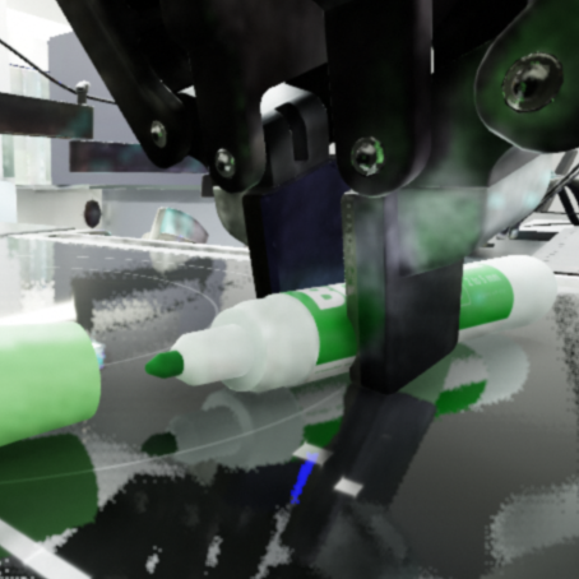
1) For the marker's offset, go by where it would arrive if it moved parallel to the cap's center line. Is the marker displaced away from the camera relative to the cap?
Yes
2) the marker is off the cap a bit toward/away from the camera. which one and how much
away, 0.9 mm
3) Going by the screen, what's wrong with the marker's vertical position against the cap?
It's low
